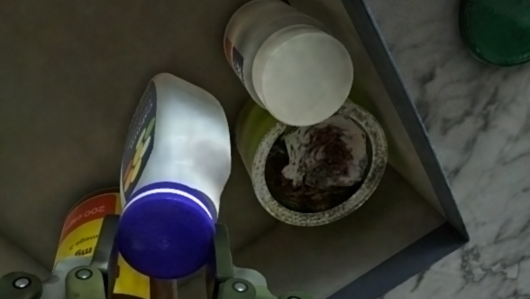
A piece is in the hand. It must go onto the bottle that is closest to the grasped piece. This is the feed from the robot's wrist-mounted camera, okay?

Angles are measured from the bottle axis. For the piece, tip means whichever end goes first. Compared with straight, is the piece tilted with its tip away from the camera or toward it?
It's tilted with its tip away from the camera.
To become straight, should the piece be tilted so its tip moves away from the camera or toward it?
It should be tilted so its tip moves toward the camera.
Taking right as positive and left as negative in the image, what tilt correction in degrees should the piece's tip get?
-7°
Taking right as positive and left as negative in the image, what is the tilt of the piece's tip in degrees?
7°
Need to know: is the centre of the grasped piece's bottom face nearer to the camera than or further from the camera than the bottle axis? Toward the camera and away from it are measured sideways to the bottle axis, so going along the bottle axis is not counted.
Nearer
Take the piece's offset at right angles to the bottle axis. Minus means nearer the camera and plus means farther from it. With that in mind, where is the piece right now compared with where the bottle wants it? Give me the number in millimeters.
-2.1 mm
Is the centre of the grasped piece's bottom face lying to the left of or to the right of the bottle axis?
Left
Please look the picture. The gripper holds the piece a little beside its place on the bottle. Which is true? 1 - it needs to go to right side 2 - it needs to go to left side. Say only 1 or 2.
1
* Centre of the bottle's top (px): x=181, y=219
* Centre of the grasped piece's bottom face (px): x=168, y=222
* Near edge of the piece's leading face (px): x=163, y=181
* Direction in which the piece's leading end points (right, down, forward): [-0.01, -0.46, 0.89]
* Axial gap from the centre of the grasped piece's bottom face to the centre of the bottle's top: 4.3 mm
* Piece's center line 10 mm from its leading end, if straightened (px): x=169, y=235
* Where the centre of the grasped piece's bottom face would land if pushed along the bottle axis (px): x=167, y=217
